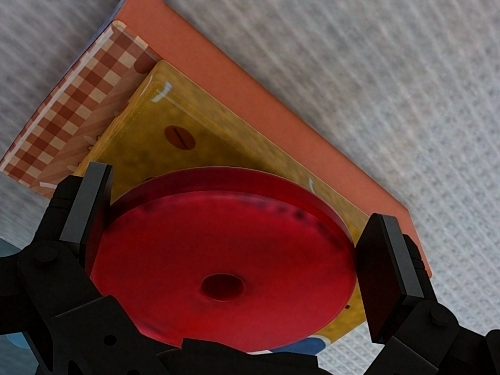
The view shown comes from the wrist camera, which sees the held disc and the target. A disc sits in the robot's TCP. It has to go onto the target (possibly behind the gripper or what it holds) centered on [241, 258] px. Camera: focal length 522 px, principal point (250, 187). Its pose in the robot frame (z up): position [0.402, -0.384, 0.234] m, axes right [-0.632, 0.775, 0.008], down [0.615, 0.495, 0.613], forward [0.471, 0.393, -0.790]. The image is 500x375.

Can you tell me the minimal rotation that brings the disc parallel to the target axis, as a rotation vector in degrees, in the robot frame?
[2, -5, 0]
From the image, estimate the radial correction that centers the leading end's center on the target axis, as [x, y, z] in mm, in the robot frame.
[15.7, 20.5, 0.0]
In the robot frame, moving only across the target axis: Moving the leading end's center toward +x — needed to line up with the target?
Yes
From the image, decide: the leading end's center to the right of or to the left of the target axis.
Left
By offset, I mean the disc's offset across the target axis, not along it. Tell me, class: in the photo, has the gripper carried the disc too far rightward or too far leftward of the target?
It has carried it too far leftward.
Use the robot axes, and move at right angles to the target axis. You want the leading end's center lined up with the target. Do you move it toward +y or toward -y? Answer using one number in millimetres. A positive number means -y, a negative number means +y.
-20.5
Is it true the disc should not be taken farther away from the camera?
No
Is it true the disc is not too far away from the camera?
Yes
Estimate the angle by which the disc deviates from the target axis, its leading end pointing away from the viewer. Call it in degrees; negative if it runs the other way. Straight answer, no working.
-5.3
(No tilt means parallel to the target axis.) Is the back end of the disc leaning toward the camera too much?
No
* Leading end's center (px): (224, 259)
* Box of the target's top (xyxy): [33, 84, 436, 368]
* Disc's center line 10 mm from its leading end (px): (223, 281)
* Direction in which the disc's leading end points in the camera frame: [0.01, -0.68, 0.73]
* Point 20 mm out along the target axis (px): (241, 294)
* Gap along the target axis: 24.6 mm
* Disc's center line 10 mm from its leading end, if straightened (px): (223, 279)
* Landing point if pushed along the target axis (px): (226, 215)
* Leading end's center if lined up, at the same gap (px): (241, 303)
